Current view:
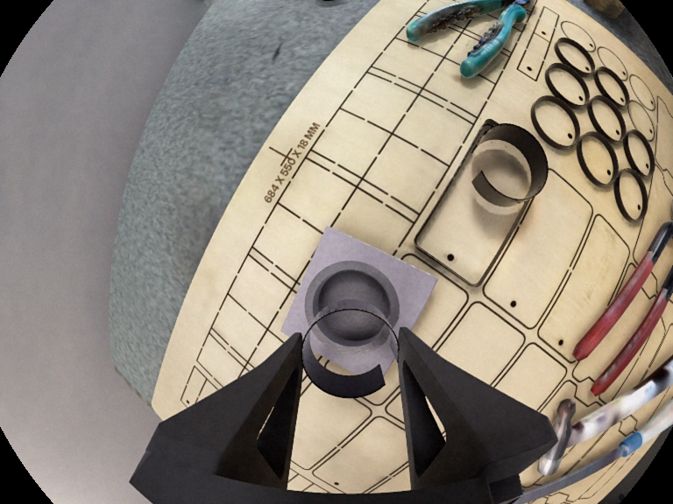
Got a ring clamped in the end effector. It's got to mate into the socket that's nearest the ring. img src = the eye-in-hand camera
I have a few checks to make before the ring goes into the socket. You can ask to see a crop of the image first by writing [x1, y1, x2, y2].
[230, 230, 450, 450]
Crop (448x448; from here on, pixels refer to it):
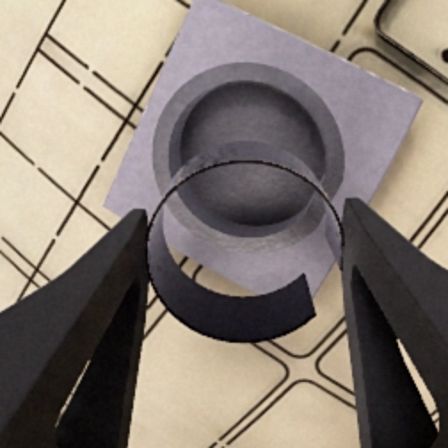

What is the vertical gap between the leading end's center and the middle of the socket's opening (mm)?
18.4

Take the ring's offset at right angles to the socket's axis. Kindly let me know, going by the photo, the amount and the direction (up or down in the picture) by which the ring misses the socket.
Down, 12.3 mm

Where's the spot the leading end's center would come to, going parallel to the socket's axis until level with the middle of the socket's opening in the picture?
(258, 203)

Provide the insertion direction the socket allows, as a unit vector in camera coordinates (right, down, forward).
[0.26, 0.00, 0.97]

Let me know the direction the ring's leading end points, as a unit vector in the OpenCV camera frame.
[0.05, 0.01, 1.00]

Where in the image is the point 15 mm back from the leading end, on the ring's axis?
(244, 244)

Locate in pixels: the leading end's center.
(244, 223)

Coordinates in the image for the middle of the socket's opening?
(244, 161)

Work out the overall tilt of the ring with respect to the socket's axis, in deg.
12.6
